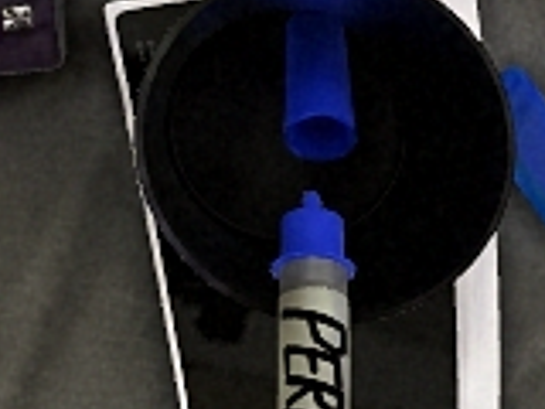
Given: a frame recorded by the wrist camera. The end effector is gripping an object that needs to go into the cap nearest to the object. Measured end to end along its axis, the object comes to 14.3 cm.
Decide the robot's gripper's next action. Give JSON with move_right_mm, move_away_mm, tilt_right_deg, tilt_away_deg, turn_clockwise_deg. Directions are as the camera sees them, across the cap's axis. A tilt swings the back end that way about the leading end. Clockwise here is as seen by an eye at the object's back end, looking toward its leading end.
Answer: {"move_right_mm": 2.4, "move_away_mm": 10.1, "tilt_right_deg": 0, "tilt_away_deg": -11, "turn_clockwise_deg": 0}
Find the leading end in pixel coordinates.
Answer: [311, 192]
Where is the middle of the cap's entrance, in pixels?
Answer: [320, 137]
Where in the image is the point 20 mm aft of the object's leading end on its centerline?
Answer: [313, 271]
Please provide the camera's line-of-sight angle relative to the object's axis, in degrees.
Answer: 59
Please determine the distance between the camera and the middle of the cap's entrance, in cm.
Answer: 22.3 cm
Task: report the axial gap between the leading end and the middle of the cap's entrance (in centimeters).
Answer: 2.82
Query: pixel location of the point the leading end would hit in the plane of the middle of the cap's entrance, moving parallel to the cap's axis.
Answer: [308, 108]
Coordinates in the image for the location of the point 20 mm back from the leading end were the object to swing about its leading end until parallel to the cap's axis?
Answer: [312, 262]
